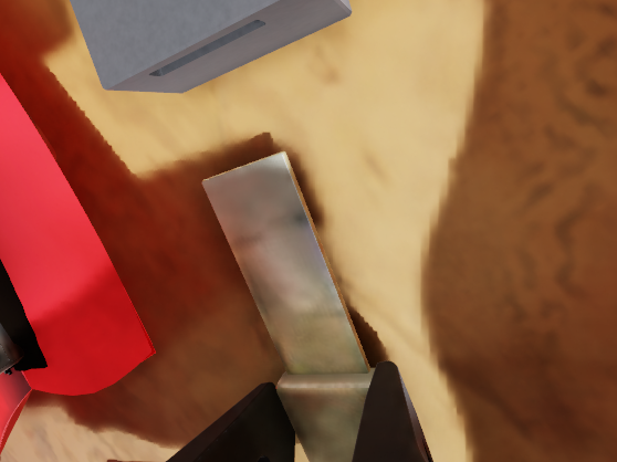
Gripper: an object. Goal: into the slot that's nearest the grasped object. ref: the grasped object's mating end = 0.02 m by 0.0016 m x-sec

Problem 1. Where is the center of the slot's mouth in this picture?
[204, 50]
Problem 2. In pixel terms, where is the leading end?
[240, 166]
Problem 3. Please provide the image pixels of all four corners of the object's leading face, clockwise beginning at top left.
[200, 181], [204, 179], [285, 150], [281, 152]
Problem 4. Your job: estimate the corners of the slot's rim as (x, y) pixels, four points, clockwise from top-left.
[146, 75], [257, 19], [267, 23], [161, 76]
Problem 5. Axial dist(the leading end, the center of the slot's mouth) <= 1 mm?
No
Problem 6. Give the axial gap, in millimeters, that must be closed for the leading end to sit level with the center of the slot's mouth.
20 mm
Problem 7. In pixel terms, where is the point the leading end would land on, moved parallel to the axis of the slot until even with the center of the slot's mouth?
[205, 62]
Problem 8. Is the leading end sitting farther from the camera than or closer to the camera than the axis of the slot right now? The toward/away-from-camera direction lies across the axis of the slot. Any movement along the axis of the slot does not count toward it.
Farther
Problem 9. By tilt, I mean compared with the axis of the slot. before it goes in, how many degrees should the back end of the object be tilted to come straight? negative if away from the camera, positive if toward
+5°
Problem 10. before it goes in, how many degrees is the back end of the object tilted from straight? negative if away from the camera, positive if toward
-5°
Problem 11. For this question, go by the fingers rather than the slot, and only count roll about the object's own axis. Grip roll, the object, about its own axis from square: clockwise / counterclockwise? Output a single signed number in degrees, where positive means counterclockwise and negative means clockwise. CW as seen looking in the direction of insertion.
12
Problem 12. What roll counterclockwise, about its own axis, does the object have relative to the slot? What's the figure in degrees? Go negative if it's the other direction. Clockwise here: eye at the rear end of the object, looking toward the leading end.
6
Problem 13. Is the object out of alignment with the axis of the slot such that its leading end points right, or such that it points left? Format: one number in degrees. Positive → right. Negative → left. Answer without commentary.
-4
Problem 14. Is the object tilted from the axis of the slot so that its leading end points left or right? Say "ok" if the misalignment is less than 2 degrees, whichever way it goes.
Left
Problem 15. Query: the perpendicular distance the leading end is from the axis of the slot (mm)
7 mm
